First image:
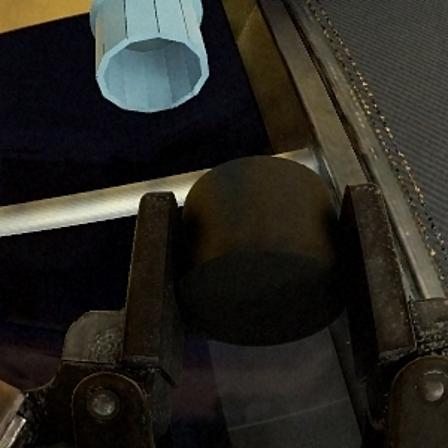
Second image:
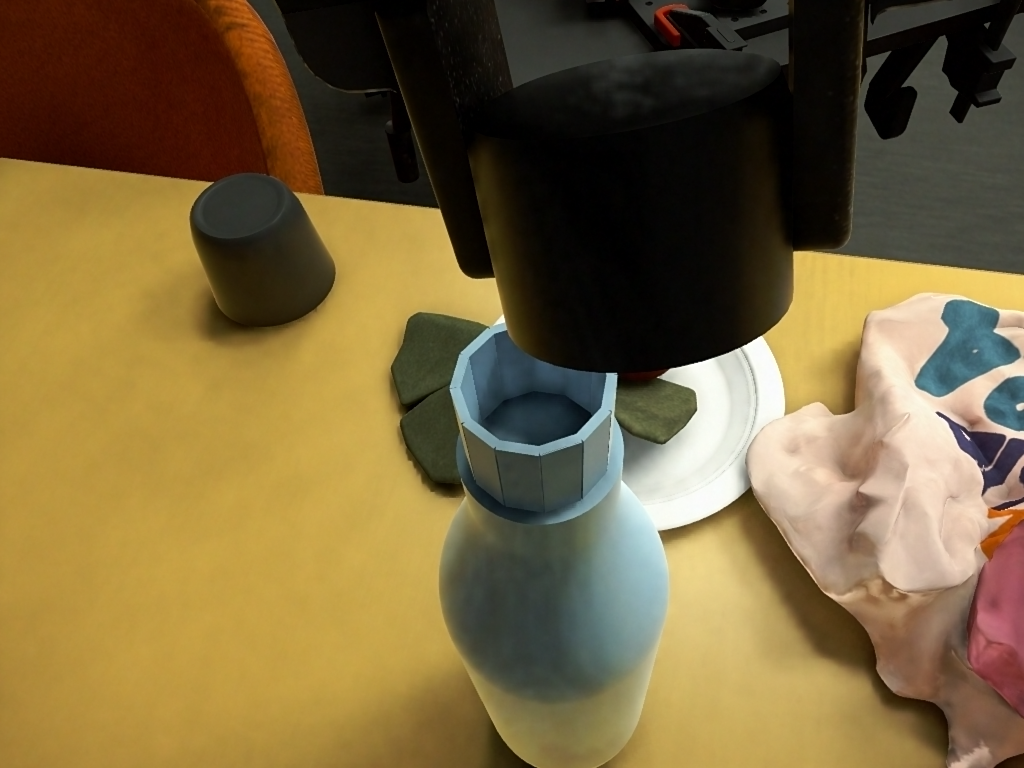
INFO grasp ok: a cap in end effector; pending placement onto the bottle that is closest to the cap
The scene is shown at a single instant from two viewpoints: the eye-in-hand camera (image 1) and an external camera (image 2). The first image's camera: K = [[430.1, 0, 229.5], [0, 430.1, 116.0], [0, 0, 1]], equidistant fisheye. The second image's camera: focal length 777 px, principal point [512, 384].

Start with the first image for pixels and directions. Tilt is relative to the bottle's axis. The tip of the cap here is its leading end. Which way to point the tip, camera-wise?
Toward the camera.

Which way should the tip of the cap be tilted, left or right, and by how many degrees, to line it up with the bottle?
Left, 11 degrees

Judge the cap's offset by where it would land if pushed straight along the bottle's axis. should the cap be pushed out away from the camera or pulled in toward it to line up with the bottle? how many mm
pulled in toward the camera, 12.2 mm

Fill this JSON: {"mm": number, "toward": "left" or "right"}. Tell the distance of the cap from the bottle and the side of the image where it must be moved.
{"mm": 18.9, "toward": "left"}
